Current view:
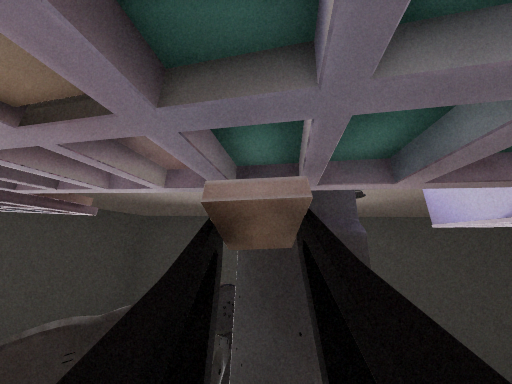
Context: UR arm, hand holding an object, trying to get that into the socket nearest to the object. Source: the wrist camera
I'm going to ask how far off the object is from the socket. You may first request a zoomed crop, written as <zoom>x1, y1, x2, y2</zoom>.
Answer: <zoom>70, 70, 320, 320</zoom>
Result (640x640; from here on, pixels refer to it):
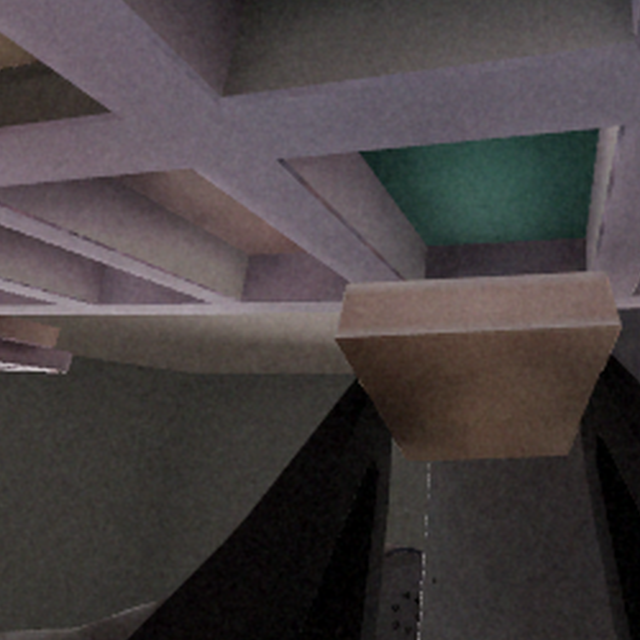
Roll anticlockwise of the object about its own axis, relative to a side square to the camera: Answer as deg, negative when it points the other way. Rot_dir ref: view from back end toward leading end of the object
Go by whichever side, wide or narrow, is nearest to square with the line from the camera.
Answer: 1
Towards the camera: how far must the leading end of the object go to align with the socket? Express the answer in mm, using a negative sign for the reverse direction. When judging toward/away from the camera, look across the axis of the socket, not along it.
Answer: 11.5
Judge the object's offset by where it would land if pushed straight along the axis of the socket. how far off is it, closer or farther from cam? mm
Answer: farther, 11.5 mm
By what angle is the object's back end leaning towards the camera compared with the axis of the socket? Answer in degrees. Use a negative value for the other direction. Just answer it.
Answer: 21
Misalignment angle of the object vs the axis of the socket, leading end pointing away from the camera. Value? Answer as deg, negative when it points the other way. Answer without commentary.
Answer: 21
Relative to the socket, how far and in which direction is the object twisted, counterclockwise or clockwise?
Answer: It's twisted 8° clockwise.
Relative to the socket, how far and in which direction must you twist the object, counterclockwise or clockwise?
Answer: Twist it 8° counterclockwise.
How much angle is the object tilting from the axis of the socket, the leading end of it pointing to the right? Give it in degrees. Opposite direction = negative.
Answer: -3
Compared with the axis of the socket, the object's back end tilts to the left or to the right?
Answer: right
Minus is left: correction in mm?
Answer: -0.8 mm
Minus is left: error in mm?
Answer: 0.8 mm
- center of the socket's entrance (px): (481, 247)
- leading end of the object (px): (481, 365)
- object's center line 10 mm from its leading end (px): (483, 414)
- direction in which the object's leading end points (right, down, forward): [-0.02, -0.80, 0.59]
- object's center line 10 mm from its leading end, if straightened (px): (479, 418)
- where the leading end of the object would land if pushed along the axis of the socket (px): (484, 271)
